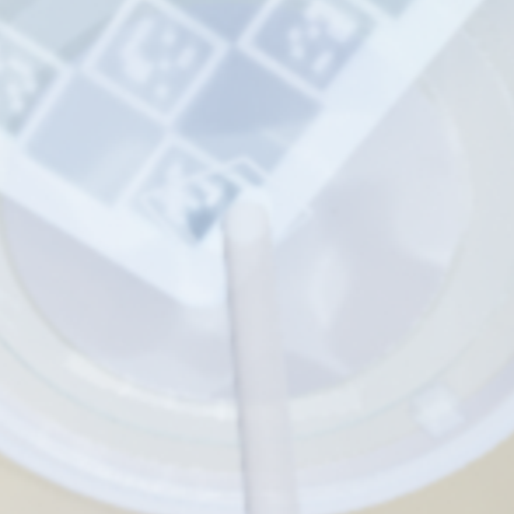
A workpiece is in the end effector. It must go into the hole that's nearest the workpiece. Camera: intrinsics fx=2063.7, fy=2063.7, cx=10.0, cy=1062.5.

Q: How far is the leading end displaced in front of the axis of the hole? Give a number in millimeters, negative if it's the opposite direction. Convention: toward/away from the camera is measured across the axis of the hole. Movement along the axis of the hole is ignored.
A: +3.6
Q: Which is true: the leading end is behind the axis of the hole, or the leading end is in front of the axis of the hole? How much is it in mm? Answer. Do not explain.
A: in front, 3.6 mm
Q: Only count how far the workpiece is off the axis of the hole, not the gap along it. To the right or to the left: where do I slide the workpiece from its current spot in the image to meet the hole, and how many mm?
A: To the left, 3.1 mm
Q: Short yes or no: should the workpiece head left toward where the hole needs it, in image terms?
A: Yes
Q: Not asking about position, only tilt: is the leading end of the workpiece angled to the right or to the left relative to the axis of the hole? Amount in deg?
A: left, 7°
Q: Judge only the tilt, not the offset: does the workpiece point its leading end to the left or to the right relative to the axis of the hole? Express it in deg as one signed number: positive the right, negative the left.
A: -7
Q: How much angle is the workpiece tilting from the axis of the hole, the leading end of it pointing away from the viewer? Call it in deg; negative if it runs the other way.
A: 0
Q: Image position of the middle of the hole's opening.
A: (219, 224)
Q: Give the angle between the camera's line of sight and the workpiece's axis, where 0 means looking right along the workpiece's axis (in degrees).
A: 36°
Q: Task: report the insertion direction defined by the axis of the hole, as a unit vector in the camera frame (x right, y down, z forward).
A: [0.13, -0.84, 0.53]
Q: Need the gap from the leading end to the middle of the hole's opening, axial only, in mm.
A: 4.2 mm
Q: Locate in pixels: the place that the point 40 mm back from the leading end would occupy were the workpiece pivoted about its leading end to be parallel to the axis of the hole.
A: (220, 445)
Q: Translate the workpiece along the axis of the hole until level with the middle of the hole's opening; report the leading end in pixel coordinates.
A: (247, 200)
